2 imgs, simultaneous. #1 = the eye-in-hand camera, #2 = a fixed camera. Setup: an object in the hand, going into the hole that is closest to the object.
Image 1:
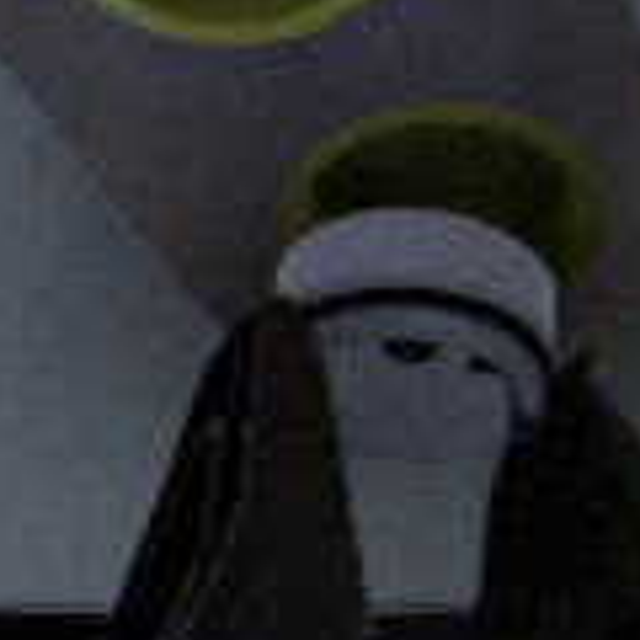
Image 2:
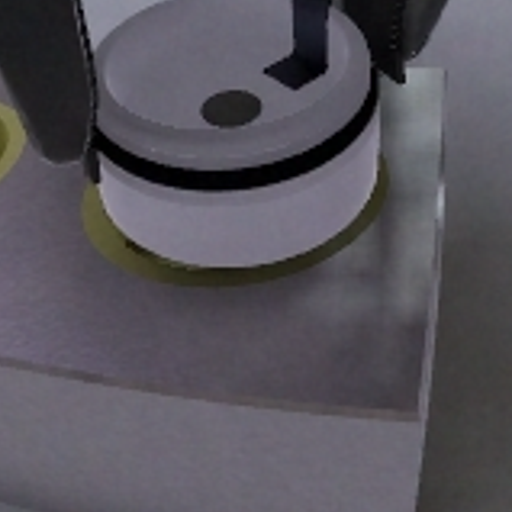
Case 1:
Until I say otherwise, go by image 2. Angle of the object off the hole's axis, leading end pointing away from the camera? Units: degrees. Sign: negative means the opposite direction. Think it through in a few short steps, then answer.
Leading end at (237, 165)
10 mm back along its center line: (228, 81)
If it were straight, that would be at (223, 74)
The difference has a component of 6.8 px towards the camera
At about 5.06 px/mm, that's 6.8 / 5.06 = 1.3 mm
Its tail end leans asin(1.3 / 10) = 7° that way, so its leading end points away from the camera
=> 7
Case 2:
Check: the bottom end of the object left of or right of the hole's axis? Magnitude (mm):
right, 0.7 mm
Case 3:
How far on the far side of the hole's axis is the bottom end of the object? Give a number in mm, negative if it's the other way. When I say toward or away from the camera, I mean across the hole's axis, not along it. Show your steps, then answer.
Image 2: leading end at (237, 165), hole at (233, 181)
Image 1: leading end at (414, 288), hole at (442, 224)
Let g be the gap along the axis, d the offset away from image 2's camera, and s the offset to the right in image 2
s ≈ 0.7 mm
In image 2 it looks 1.4 mm out along the axis: 0.82 g + 0.57 d = 1.4
In image 1 it looks 6.2 mm out along the axis: 0.72 g - 0.47 d + 0.51 s = 6.2
Solving: g = 5.0 mm, d = -4.8 mm
=> -4.8
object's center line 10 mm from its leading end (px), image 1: (408, 374)
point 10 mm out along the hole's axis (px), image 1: (446, 300)
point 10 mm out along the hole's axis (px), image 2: (220, 99)
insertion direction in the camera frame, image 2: [0.15, 0.87, 0.47]
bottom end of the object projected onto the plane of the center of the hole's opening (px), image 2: (243, 206)
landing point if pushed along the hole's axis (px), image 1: (414, 251)
